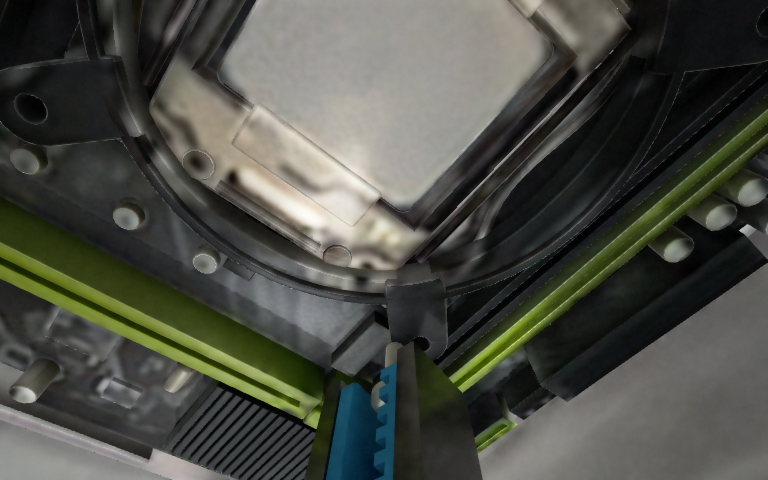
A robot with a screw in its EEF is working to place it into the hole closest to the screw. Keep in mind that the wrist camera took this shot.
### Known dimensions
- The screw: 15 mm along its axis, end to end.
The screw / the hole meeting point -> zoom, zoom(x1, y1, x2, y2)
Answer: zoom(340, 300, 440, 400)
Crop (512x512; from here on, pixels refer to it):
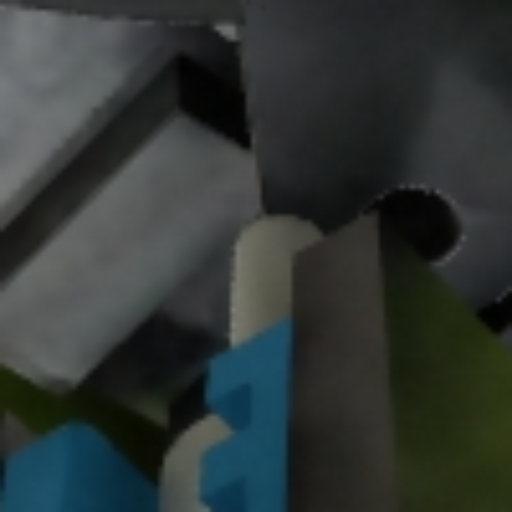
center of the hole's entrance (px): (409, 230)
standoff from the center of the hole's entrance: 0.5 mm
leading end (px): (282, 245)
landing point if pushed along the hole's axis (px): (282, 237)
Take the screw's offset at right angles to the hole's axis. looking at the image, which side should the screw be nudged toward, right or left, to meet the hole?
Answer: right
